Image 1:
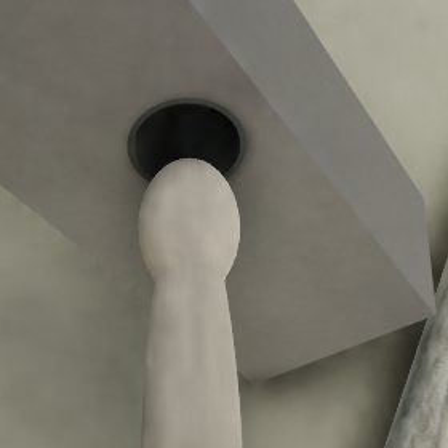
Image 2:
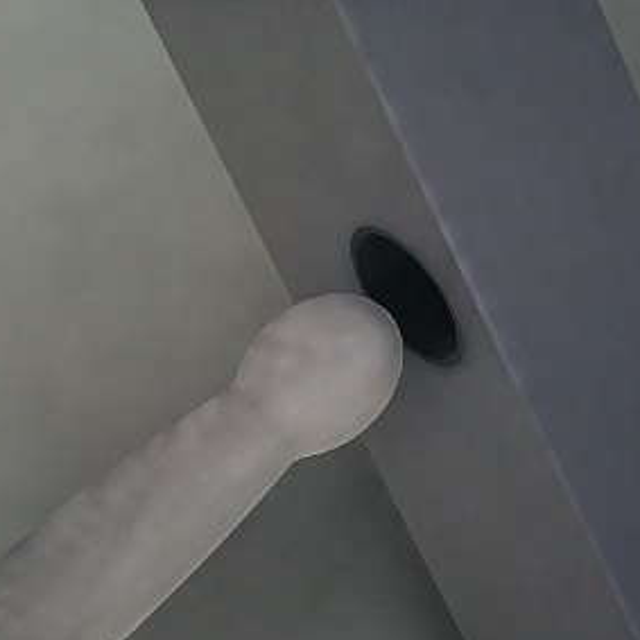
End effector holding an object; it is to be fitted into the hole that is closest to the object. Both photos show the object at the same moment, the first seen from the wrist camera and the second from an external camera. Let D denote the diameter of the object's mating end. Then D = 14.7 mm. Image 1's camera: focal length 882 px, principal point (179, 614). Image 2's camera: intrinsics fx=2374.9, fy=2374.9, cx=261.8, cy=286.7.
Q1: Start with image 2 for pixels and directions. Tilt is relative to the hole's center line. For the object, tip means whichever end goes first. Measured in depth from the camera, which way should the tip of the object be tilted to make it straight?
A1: Away from the camera
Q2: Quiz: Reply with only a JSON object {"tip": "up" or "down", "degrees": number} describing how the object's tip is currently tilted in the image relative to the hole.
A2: {"tip": "up", "degrees": 5}
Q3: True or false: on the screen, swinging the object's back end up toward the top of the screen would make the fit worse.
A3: False
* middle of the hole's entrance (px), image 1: (186, 147)
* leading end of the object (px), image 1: (188, 165)
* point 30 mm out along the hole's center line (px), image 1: (190, 327)
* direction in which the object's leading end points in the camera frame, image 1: [-0.01, -1.00, 0.09]
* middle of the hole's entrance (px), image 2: (405, 297)
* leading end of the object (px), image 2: (388, 314)
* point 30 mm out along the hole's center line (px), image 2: (183, 458)
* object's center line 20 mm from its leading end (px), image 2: (245, 439)
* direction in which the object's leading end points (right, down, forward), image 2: [0.74, -0.64, 0.21]
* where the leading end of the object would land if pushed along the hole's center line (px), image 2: (406, 300)
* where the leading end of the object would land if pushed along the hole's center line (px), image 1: (187, 150)
